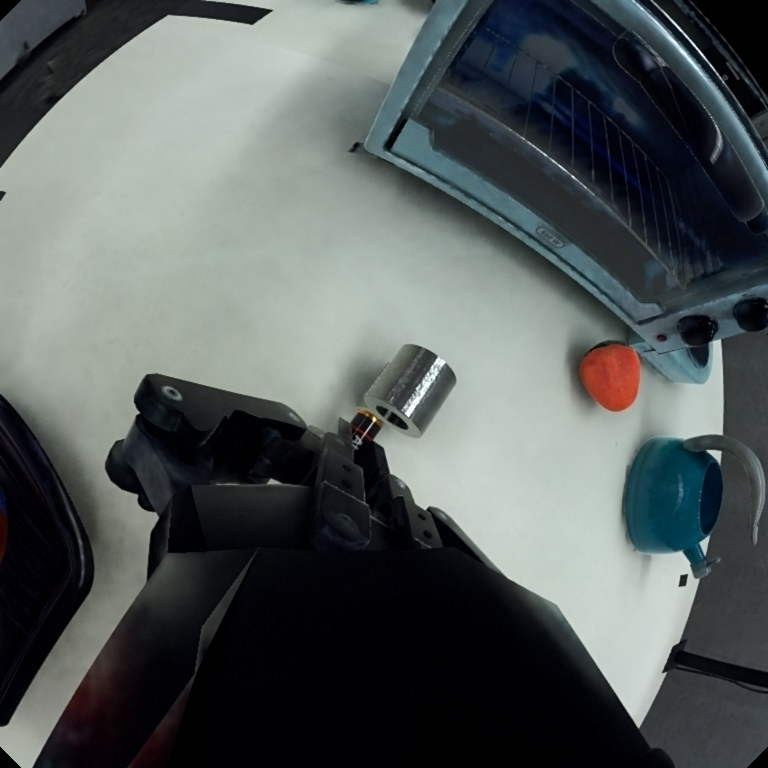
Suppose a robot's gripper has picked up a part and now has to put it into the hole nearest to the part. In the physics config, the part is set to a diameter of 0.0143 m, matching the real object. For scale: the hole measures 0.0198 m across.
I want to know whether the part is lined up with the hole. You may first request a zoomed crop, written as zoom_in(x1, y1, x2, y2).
zoom_in(320, 350, 430, 460)
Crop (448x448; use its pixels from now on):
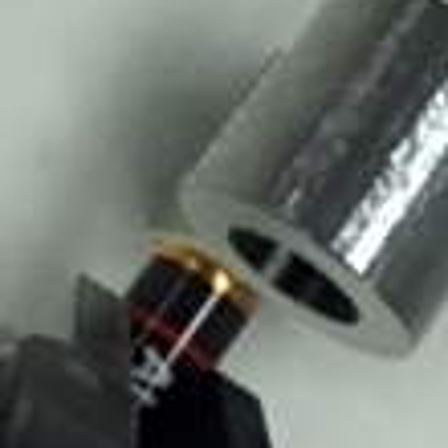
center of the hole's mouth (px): x=293, y=276
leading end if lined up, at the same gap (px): x=262, y=320
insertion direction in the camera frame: [0.56, -0.76, 0.32]
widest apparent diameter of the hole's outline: 160 px
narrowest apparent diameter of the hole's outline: 41 px
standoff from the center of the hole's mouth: 7 mm
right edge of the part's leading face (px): x=259, y=307
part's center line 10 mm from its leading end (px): x=162, y=341
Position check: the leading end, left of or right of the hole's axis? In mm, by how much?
8 mm left
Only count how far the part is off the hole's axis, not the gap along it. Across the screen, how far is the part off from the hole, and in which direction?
8 mm to the left
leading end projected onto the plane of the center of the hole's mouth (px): x=242, y=229
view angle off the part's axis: 77 degrees
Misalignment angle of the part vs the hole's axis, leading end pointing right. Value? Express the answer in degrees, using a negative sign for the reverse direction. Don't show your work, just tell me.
-1
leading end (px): x=210, y=273
